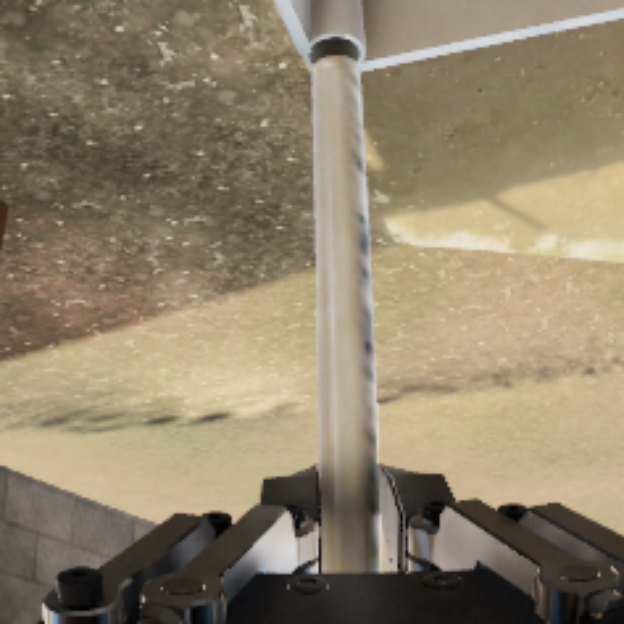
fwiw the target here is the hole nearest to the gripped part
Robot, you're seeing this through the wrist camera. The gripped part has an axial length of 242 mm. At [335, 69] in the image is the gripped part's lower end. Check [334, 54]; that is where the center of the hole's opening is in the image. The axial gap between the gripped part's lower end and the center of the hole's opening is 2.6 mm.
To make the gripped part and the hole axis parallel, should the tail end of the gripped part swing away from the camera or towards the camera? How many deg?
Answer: towards, 3.7°

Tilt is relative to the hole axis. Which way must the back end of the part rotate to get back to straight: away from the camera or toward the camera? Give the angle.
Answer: Toward the camera, 3.7°

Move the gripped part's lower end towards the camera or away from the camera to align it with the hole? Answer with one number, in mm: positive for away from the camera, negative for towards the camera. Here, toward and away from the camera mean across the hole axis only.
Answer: -4

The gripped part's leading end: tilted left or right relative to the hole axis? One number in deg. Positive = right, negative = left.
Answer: +0.7
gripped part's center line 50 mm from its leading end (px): [341, 219]
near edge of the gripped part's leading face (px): [334, 54]
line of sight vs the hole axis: 47.8°
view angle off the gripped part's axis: 52.3°
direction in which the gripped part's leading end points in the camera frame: [0.01, -0.83, 0.55]
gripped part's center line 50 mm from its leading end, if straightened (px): [343, 212]
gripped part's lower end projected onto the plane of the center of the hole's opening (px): [335, 63]
